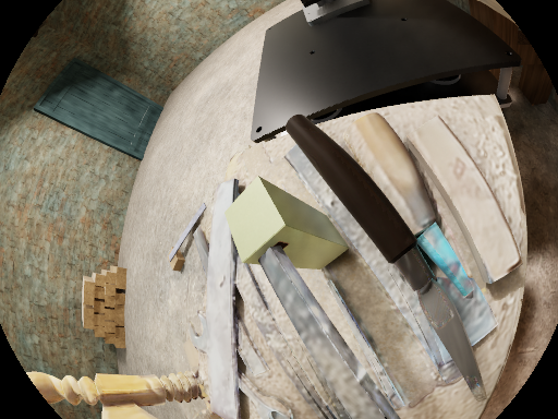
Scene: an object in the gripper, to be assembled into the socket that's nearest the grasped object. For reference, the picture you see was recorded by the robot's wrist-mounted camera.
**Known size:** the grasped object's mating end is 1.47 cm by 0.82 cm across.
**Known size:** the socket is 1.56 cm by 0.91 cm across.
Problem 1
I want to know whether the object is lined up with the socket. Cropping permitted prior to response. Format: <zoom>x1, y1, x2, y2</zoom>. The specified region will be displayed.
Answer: <zoom>230, 210, 340, 320</zoom>
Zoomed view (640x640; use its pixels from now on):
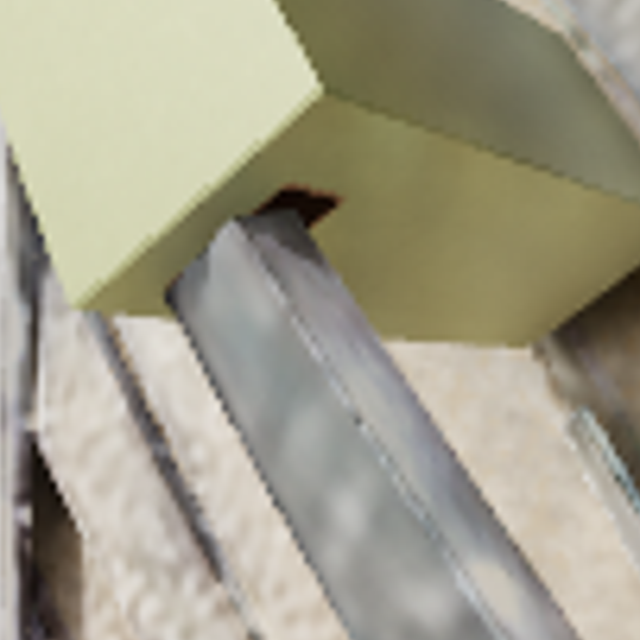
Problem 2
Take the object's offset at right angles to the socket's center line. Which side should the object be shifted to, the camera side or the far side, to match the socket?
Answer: The far side, 4 mm.
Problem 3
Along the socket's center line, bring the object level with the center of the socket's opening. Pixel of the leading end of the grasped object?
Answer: (221, 240)
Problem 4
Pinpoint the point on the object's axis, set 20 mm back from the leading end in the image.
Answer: (332, 427)
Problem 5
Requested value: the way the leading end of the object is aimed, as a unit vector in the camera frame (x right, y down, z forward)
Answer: [-0.49, -0.70, 0.53]
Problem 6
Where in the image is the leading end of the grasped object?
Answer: (223, 246)
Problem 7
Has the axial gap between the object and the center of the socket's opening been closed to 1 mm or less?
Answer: Yes
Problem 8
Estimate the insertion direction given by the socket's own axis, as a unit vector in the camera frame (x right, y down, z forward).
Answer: [-0.40, -0.71, 0.58]
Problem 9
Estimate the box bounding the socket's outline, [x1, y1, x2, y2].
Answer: [171, 186, 342, 291]
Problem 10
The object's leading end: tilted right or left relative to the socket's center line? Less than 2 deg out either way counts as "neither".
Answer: Left
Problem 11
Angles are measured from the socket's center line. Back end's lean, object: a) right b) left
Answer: a
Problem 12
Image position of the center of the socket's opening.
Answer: (257, 242)
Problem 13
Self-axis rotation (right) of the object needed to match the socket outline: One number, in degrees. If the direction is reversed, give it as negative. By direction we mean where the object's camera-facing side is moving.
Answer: 15.7
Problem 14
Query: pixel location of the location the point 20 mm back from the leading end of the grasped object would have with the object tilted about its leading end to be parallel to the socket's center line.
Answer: (313, 435)
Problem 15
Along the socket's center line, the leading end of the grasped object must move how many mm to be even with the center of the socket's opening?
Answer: 1 mm
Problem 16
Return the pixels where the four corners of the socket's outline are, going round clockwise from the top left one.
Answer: (171, 282), (285, 186), (342, 200), (232, 291)
